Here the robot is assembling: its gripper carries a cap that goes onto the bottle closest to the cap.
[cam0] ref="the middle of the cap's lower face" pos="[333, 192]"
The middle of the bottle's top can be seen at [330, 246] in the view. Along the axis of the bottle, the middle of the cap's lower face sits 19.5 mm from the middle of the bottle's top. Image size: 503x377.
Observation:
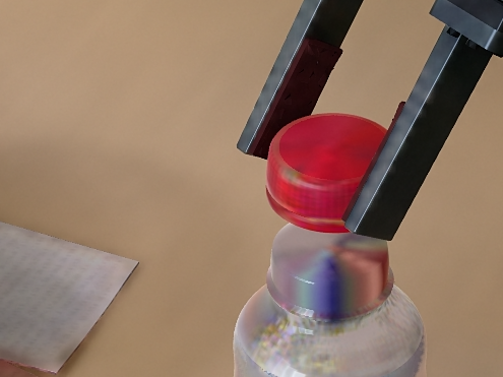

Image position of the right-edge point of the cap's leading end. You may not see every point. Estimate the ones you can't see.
[401, 193]

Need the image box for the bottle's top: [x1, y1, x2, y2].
[271, 212, 388, 282]

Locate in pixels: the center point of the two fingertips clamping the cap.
[313, 191]

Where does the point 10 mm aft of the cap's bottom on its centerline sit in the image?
[334, 166]

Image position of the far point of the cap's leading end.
[333, 153]

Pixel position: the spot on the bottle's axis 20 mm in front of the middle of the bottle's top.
[330, 193]

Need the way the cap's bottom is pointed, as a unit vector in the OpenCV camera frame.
[0.01, 0.80, 0.59]

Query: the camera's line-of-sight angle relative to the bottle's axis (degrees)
53.3

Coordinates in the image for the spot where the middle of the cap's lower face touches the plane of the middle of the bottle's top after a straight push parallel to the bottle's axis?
[333, 244]

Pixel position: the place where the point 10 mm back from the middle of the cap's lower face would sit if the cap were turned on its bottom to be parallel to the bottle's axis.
[333, 165]

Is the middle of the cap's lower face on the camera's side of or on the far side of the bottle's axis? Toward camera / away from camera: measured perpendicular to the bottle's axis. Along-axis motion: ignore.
Far side

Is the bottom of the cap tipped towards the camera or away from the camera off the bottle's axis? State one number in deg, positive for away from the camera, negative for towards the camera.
+1.1

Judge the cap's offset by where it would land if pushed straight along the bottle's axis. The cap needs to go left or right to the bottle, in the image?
Left

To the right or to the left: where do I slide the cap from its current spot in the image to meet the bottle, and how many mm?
To the left, 1.1 mm

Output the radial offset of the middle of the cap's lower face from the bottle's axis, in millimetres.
1.5
